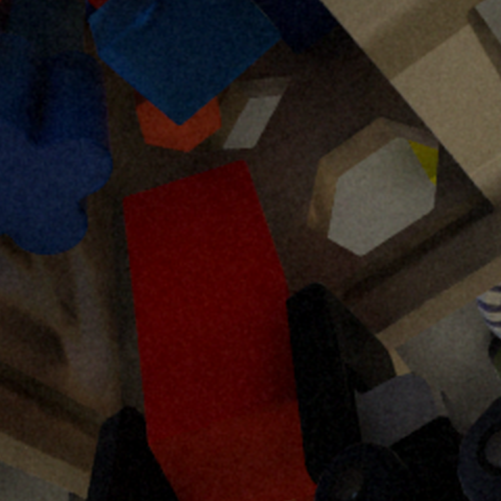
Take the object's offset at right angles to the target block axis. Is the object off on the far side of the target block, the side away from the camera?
No
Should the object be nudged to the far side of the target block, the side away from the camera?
Yes
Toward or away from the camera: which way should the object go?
Away from the camera
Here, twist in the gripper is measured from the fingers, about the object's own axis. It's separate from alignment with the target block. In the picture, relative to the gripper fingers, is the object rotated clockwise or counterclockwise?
It's rotated clockwise.
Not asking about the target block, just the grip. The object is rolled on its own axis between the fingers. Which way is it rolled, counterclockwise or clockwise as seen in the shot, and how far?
Clockwise, 25°
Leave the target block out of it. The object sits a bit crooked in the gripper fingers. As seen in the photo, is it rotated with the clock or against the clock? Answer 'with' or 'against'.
with
